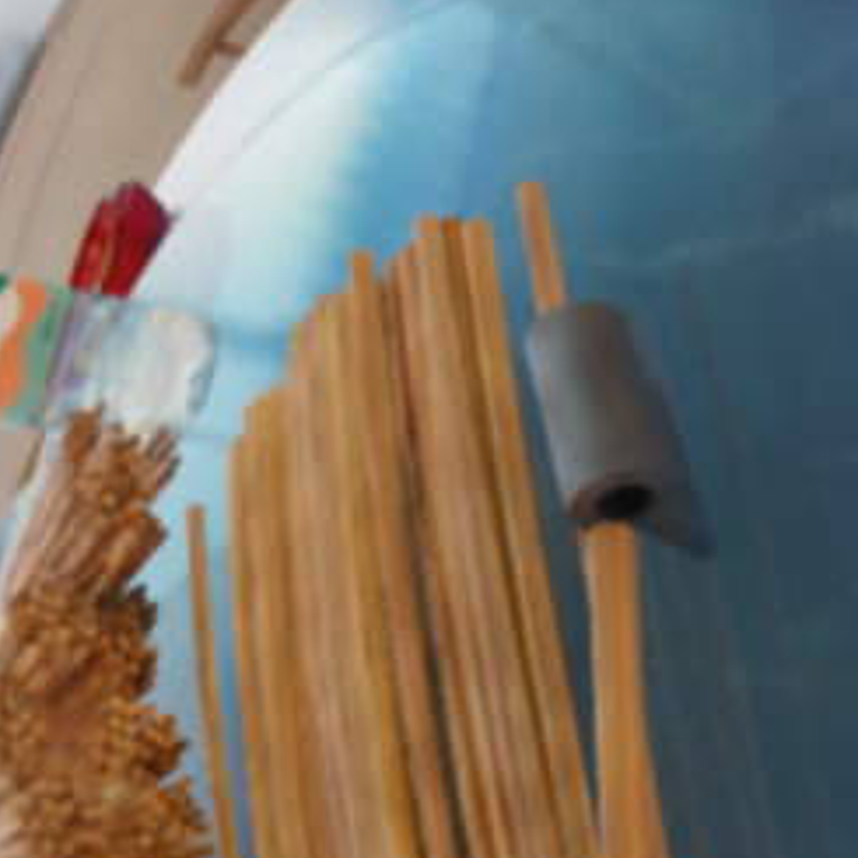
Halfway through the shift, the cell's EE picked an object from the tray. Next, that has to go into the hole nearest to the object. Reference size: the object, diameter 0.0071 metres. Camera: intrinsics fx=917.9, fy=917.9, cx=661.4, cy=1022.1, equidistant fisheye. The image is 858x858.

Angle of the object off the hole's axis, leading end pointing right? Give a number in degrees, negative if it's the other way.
11
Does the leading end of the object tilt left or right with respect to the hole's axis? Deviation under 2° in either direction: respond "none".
Right
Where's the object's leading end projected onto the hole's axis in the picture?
(629, 520)
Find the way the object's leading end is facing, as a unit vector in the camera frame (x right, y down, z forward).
[-0.05, -1.00, -0.08]
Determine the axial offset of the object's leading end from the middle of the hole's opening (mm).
3.4 mm
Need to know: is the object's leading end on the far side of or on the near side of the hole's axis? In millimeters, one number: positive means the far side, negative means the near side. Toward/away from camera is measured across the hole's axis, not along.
2.0
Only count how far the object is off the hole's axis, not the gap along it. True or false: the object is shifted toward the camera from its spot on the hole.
False
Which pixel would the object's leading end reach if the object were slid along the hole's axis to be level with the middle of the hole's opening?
(607, 514)
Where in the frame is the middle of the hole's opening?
(624, 502)
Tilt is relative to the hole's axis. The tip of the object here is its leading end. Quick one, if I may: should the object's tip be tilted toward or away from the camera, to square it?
Away
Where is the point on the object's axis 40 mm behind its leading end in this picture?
(622, 774)
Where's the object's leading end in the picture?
(611, 531)
